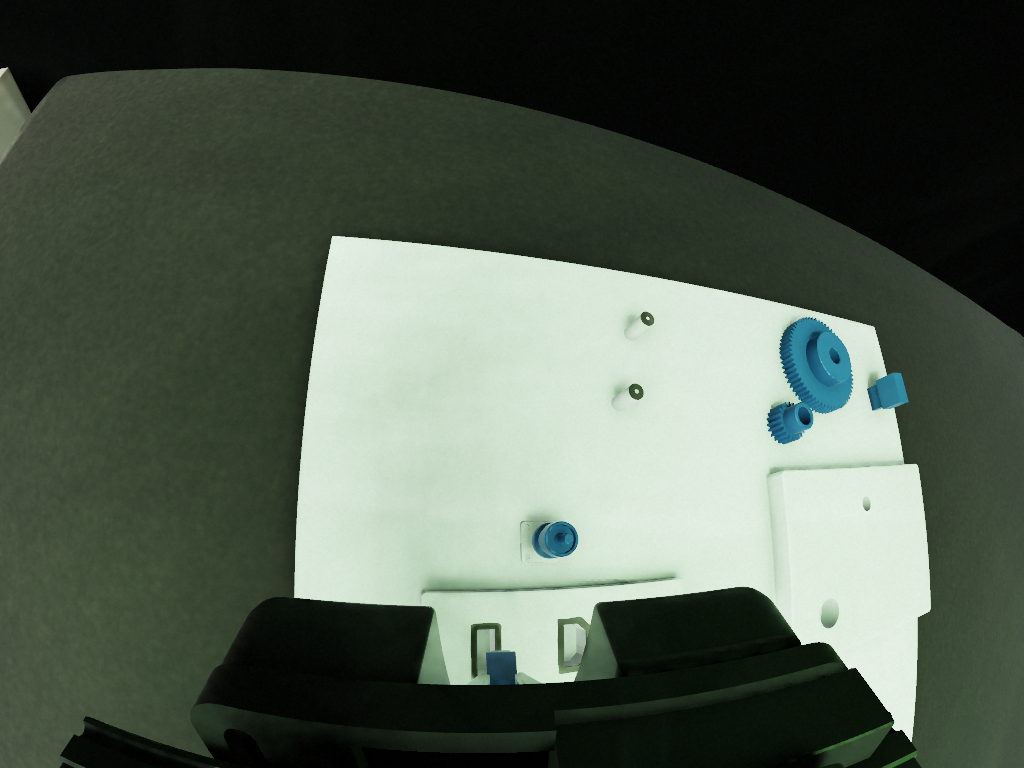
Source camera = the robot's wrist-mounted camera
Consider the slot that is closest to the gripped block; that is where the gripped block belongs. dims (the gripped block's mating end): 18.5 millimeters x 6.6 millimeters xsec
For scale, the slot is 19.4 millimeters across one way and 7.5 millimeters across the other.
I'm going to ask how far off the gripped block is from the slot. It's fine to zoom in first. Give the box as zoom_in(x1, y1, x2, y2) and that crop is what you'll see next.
zoom_in(440, 610, 550, 720)
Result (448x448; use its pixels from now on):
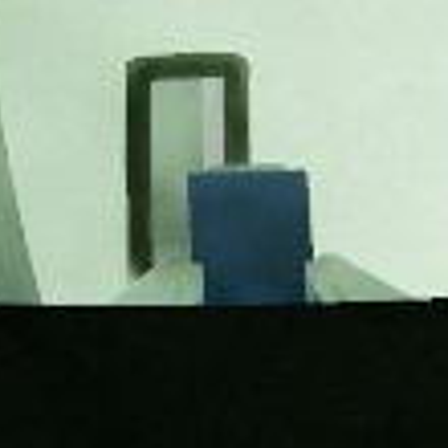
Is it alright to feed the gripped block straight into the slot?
No. Swing the gripped block's rear end 12 deg right, pivoting on its leading end. Move the gripped block 3.9 mm up in the image. Then push it straight in.
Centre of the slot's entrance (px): [189, 174]
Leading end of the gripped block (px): [248, 266]
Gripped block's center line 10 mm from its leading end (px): [250, 294]
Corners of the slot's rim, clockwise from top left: [149, 79], [226, 77], [228, 266], [152, 270]
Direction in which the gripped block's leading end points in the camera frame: [-0.04, 0.33, 0.94]
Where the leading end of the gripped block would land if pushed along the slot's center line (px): [189, 212]
